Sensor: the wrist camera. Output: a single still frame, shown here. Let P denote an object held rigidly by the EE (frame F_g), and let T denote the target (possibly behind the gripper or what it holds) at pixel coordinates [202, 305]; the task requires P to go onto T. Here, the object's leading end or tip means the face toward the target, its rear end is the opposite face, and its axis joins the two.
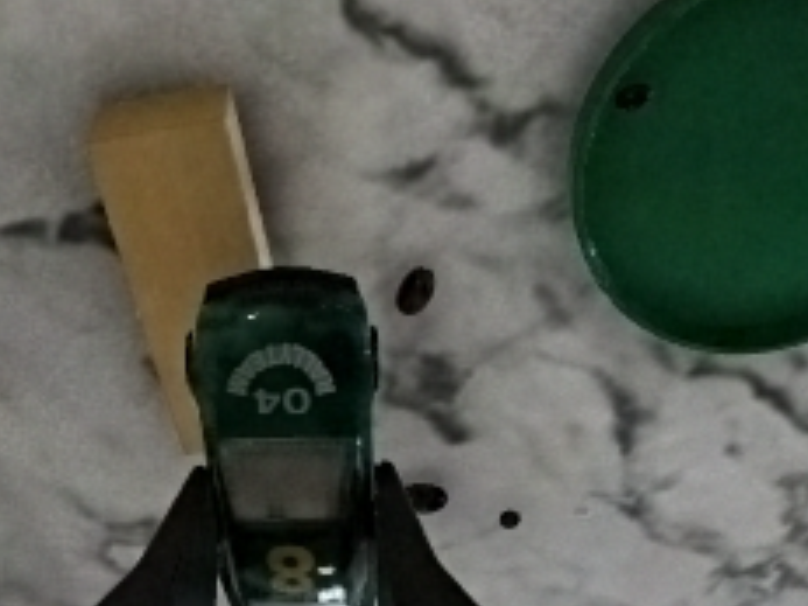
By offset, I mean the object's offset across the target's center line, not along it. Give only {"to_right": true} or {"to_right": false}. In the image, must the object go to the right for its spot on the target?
{"to_right": false}

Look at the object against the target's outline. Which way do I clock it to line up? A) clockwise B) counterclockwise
B

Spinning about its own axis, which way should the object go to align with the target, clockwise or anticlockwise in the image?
It should go anticlockwise.

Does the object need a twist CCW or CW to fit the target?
It needs a 6° twist CCW.

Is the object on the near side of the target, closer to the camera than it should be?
Yes
